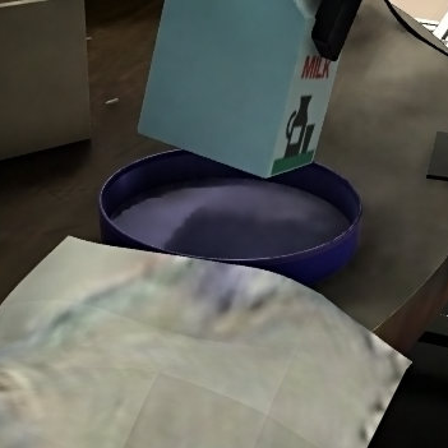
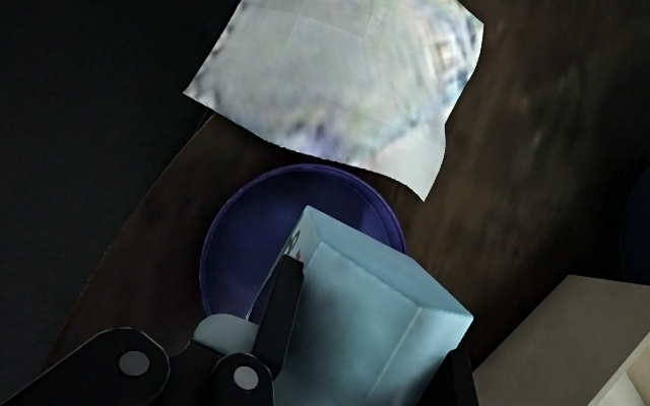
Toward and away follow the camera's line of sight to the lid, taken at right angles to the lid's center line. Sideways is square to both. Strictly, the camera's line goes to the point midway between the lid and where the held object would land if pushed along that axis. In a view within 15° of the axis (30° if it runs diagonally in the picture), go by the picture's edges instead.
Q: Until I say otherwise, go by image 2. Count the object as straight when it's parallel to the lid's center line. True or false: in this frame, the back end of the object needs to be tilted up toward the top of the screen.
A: True

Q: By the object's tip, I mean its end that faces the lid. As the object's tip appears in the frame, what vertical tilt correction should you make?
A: Tip tilted down

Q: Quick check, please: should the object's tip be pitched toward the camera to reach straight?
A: Yes

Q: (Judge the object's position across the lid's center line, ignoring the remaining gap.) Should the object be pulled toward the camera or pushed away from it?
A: pulled

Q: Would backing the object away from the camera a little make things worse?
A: Yes

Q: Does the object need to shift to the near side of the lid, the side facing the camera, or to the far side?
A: near

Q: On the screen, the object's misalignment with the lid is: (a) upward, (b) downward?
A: (b) downward
